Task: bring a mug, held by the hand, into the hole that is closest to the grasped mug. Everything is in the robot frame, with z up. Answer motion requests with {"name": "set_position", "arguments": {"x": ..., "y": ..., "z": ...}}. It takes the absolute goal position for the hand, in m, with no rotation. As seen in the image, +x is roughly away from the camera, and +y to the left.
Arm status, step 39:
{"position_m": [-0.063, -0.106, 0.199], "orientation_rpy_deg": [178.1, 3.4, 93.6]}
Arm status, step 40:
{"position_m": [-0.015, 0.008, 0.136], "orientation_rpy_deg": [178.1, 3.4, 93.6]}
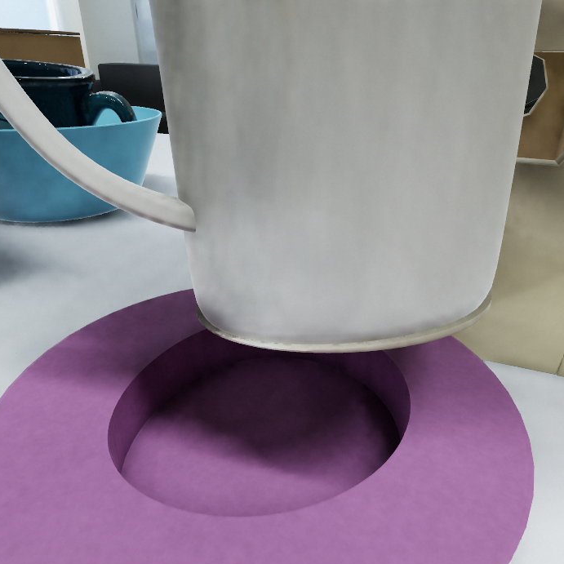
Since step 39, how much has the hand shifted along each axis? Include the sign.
[0.048, 0.114, -0.063]
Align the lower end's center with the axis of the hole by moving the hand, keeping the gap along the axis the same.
{"name": "set_position", "arguments": {"x": -0.028, "y": 0.027, "z": 0.136}}
